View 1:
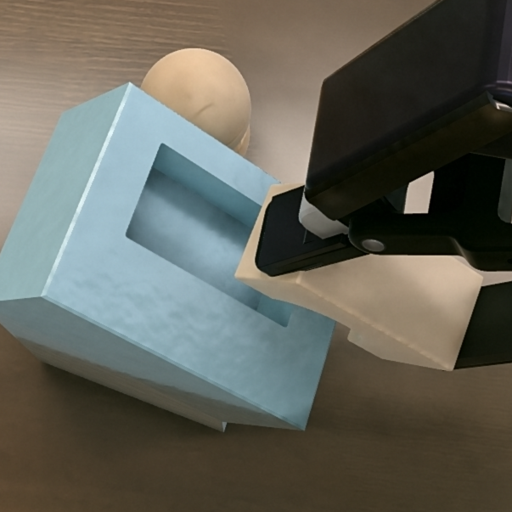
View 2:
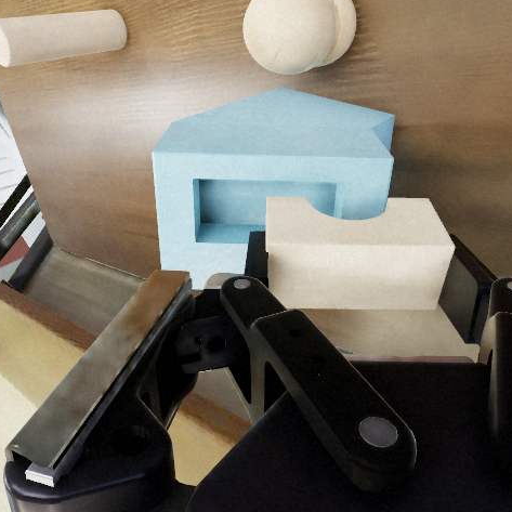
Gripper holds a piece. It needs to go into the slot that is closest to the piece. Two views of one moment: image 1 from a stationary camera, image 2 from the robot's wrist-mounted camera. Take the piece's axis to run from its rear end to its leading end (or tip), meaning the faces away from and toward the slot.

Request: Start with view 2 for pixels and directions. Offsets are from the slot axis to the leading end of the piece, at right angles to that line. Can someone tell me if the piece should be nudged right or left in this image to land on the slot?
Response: It should be nudged left.

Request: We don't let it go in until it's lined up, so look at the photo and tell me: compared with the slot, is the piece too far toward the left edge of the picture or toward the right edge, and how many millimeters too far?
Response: Toward the right edge, 29.1 mm

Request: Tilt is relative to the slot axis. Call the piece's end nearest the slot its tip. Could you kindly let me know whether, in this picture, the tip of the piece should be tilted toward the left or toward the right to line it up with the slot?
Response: The tip should be tilted toward the left.

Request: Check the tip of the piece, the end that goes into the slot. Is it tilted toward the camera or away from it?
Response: Toward the camera

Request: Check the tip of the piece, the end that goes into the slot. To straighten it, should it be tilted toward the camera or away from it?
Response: Away from it

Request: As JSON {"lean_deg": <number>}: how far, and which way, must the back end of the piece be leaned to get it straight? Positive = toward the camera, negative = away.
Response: {"lean_deg": 7}
